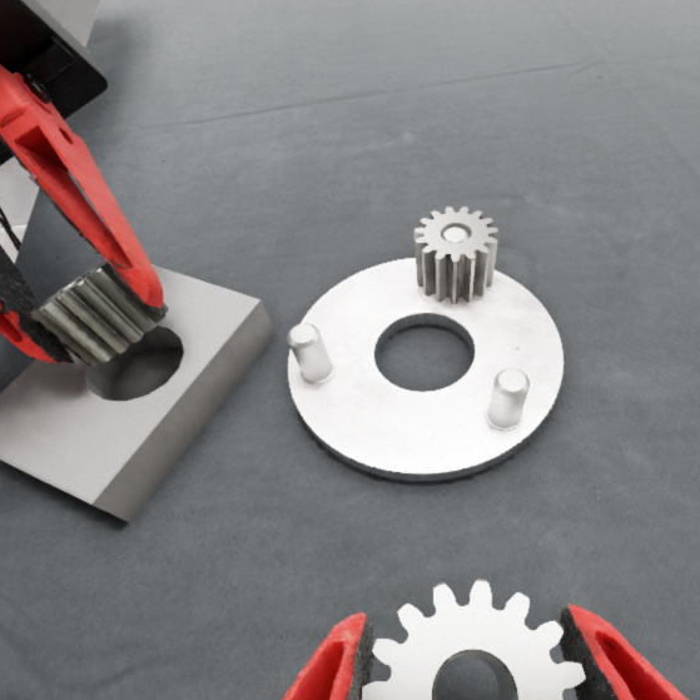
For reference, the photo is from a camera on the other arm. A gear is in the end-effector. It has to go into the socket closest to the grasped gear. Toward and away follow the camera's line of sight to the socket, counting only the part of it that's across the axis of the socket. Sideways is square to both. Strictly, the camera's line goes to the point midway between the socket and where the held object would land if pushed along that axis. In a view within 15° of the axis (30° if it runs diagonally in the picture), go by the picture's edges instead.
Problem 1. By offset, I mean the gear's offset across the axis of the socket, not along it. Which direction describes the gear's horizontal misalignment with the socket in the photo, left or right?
Right
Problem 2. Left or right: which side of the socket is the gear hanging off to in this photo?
right
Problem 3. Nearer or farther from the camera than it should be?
farther
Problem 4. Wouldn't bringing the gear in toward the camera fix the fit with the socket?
Yes
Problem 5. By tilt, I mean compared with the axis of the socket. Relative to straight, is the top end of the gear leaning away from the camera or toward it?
It leans 27 degrees away from the camera.
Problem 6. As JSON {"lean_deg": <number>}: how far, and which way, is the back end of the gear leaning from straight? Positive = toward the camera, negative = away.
{"lean_deg": -27}
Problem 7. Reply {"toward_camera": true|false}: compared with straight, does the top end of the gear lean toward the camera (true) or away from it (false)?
{"toward_camera": false}
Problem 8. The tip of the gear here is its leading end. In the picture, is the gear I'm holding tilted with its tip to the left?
No
